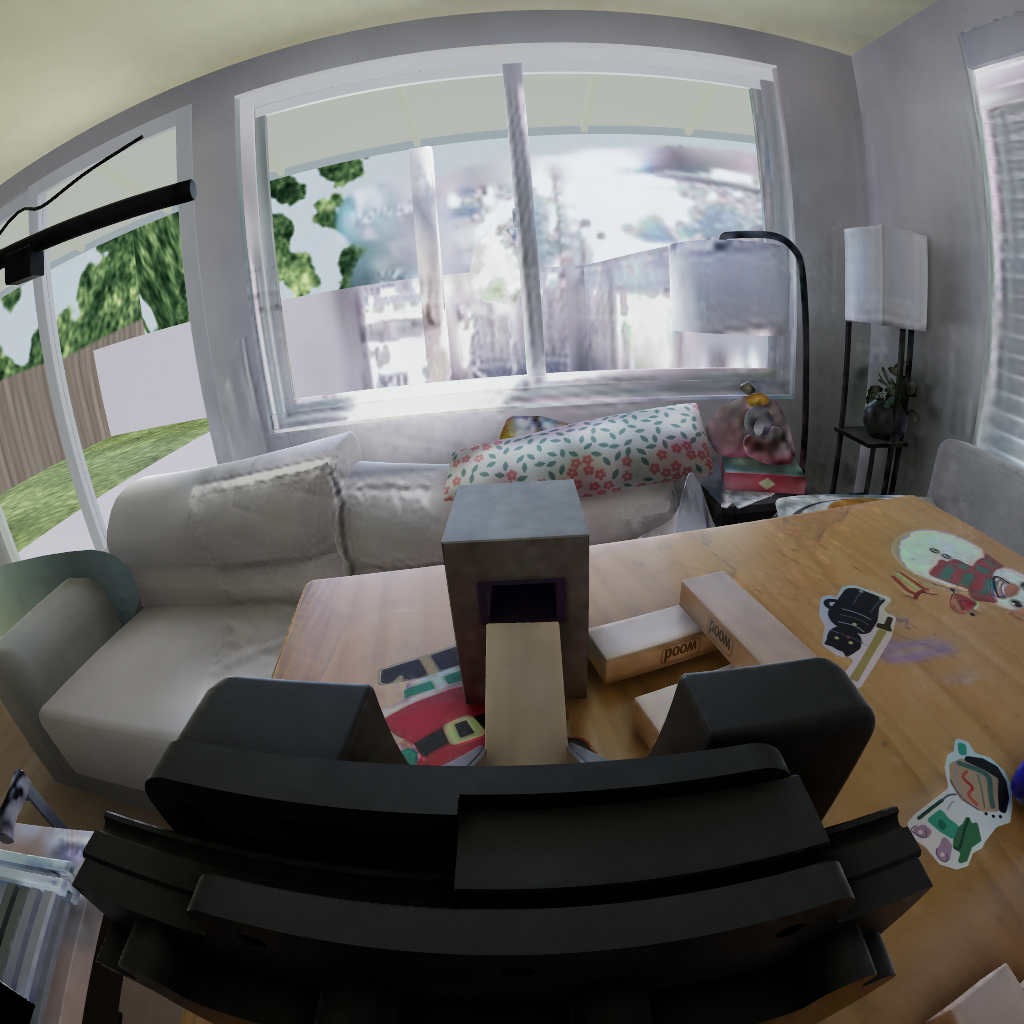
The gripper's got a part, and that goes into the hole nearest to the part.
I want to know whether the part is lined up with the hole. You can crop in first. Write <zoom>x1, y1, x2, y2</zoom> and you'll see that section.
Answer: <zoom>350, 540, 610, 800</zoom>
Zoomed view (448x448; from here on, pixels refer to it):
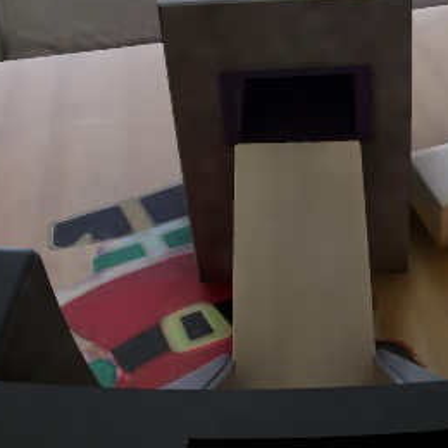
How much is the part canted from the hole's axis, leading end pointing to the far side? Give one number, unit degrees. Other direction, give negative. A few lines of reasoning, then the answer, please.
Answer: If it were straight, the part would be seen about 36° from end-on
It's seen about 60° from end-on
Its back end leans 60 - 36 = 24° to the far side, so its leading end points to the near side
Answer: -24
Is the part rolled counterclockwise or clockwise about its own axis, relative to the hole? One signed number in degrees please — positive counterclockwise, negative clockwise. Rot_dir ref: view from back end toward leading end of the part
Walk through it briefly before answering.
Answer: Across its leading end, its midline runs from (236, 160) to (358, 157)
Matched to the hole, that would run from (236, 161) to (358, 155)
So it's rolled about 2° clockwise
Answer: -2
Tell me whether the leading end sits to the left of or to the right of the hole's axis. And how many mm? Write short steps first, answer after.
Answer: Leading end at (297, 159), hole at (296, 107)
Gap along the axis ≈ 15.6 mm
Pushed straight in, it lands at (297, 116)
Its miss has a component of 0.3 px right
Scale that way ≈ 4.63 px/mm
Offset = 0.3 / 4.63 = 0.1 mm
Answer: 0.1 mm right
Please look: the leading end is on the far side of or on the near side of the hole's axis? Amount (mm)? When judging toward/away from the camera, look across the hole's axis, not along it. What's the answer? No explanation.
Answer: 2.3 mm to the far side
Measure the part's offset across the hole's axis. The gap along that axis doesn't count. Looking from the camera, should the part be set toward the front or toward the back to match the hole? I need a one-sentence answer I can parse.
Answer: It should be set toward the front.
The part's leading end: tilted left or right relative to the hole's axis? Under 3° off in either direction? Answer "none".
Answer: none
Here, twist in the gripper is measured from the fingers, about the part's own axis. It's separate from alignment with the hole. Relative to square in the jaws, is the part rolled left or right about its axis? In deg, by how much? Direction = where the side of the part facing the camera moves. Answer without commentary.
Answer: 1° right
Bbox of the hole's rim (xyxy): [233, 72, 357, 140]
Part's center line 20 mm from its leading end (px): (300, 248)
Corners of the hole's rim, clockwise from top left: (233, 79), (356, 72), (357, 134), (239, 140)
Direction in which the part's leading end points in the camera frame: [-0.02, -0.73, 0.68]
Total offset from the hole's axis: 2.3 mm
